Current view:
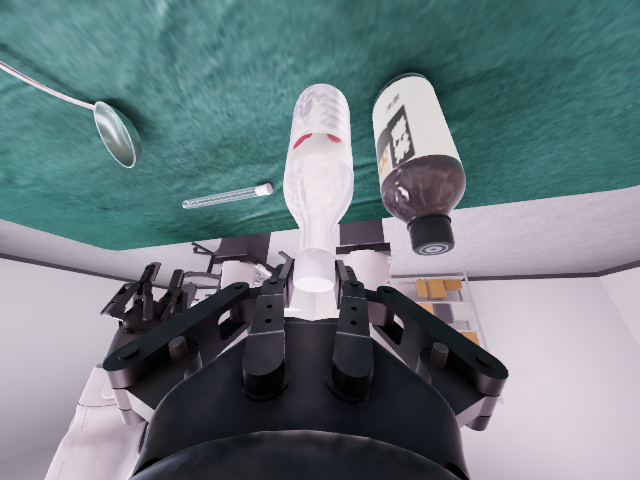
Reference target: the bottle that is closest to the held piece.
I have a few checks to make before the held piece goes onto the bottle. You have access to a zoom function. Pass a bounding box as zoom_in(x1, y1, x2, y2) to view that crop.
zoom_in(280, 220, 380, 320)
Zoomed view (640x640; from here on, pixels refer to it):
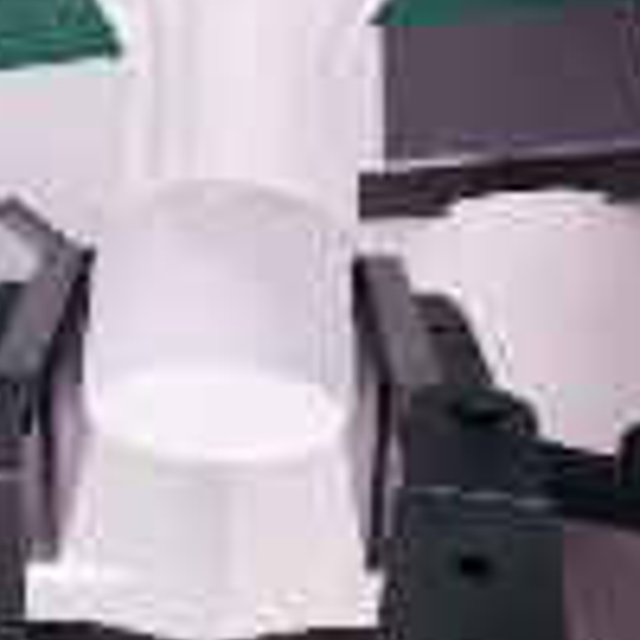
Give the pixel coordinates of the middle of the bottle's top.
(227, 213)
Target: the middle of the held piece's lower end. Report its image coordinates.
(224, 251)
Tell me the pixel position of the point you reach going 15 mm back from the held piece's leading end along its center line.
(219, 362)
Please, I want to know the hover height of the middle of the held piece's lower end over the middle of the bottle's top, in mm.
5.3
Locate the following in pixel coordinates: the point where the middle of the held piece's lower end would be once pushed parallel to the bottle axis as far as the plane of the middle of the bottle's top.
(226, 212)
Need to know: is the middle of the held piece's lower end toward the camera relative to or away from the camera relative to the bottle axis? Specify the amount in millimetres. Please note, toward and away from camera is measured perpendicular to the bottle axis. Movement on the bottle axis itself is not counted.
Unclear from this view: somewhere between 8.0 mm toward and 2.0 mm away. A closer look or another angle would help.
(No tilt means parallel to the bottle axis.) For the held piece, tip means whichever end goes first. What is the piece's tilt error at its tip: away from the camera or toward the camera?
The tip is off by 10° away from the camera.
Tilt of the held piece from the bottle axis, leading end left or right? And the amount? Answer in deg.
0°
